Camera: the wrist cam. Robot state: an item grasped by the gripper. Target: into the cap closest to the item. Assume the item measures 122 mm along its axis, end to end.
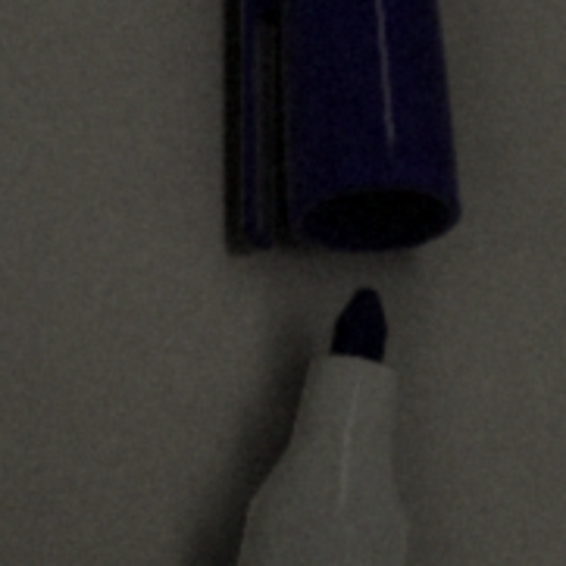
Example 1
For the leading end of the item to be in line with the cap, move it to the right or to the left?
Right

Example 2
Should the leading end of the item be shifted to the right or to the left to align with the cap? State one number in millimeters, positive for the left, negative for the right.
-1

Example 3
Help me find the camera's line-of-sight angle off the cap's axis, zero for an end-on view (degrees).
66

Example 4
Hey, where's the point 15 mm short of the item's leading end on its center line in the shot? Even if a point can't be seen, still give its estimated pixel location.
[338, 460]

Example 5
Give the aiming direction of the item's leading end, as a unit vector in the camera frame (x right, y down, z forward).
[0.15, -0.88, 0.45]

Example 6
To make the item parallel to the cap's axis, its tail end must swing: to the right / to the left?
Right

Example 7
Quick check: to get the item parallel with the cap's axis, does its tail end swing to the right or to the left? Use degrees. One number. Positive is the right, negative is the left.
+12

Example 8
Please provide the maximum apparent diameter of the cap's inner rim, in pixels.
147

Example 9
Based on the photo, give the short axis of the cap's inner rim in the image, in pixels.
60

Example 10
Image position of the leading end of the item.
[368, 287]

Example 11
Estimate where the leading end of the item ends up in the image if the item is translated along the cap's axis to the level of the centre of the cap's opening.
[361, 194]

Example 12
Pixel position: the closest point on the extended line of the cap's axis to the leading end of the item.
[382, 310]

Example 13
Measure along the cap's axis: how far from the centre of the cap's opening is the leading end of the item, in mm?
9 mm

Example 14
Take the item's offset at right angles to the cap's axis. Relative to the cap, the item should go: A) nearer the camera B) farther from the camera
B

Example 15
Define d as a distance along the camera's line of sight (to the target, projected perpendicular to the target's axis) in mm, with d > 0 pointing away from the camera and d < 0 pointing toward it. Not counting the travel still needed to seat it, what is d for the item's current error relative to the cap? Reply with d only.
-6
